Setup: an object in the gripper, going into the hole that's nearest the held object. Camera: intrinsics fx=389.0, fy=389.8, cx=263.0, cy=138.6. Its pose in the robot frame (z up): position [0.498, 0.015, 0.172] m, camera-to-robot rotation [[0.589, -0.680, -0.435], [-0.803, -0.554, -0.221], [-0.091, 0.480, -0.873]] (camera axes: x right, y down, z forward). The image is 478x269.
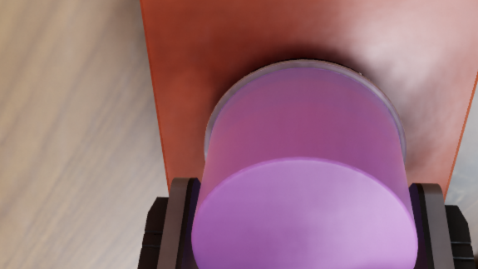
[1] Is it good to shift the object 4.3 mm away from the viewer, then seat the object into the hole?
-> Yes. It's already straight, so go ahead.

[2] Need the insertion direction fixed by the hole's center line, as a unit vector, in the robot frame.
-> [0.00, 0.00, -1.00]

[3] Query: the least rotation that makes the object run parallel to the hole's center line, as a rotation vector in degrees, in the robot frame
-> [1, -1, 0]

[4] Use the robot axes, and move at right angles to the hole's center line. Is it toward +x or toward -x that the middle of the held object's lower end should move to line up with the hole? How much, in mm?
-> -x, 3.4 mm

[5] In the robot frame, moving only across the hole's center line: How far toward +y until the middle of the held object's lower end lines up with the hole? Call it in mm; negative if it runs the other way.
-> -2.6

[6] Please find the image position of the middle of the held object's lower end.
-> (302,155)

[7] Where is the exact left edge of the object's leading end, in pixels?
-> (206,153)

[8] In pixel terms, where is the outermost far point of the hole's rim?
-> (301,223)

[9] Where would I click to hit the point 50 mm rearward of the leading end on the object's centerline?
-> (301,247)

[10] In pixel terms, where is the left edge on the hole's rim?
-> (209,149)

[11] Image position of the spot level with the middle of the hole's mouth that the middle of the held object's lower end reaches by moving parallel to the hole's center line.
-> (302,141)
